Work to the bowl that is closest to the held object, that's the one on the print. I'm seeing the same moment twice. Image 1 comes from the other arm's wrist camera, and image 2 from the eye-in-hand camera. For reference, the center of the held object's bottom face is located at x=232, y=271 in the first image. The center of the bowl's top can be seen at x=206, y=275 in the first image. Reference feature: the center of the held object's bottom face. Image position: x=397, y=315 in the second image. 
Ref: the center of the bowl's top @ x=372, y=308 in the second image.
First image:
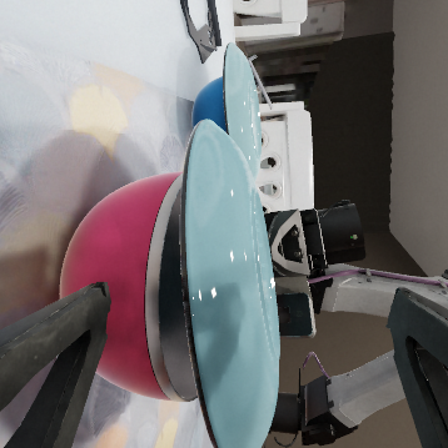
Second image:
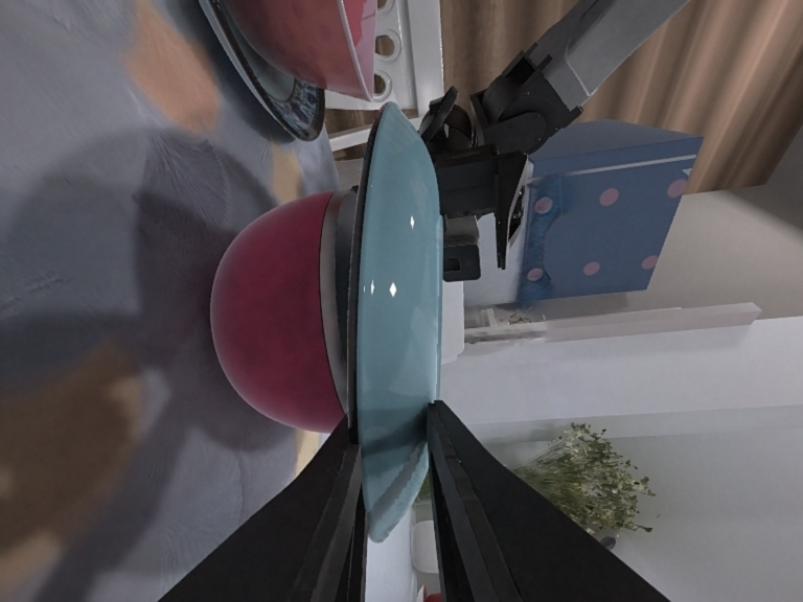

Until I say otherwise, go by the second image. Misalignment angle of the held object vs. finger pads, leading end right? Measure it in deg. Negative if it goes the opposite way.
-82

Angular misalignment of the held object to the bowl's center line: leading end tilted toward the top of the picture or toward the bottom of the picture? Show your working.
Leading end at x=397, y=315
20 mm back along its center line: x=437, y=316
If it were straight, that would be at x=436, y=311
The difference has a component of 4.9 px toward the bottom of the picture
At about 2.02 px/mm, that's 4.9 / 2.02 = 2.4 mm
Its back end leans asin(2.4 / 20) = 7° that way, so its leading end points toward the top of the picture
Answer: up

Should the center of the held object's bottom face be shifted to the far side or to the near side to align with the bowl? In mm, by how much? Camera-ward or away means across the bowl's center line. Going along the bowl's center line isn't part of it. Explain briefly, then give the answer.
The second image: leading end at x=397, y=315, bowl at x=372, y=308
The first image: leading end at x=232, y=271, bowl at x=206, y=275
Let g be the gap along the axis, d the offset away from the second image's camera, and s the offset downward in the second image
s ≈ 4.7 mm
In the second image it looks 11.9 mm out along the axis: 0.98 g + 0.2 d = 11.9
In the first image it looks 16.0 mm out along the axis: 0.95 g - 0.29 d + 0.08 s = 16.0
Solving: g = 13.9 mm, d = -8.4 mm
Answer: 8.4 mm to the far side
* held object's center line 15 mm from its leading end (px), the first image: x=257, y=269
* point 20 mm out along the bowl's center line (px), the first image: x=239, y=276
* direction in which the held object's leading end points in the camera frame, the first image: [-0.98, 0.15, 0.15]
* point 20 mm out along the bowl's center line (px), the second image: x=409, y=304
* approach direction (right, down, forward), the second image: [-0.99, 0.10, 0.11]
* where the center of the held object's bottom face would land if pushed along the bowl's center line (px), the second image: x=370, y=317
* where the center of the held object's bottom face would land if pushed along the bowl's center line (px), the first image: x=210, y=271

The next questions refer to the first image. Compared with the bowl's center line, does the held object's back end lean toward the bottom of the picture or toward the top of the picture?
up

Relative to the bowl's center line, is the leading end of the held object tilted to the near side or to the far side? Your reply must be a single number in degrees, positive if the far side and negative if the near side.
-2

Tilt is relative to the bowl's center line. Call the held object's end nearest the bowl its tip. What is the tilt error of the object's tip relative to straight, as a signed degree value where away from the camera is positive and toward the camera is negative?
-2°
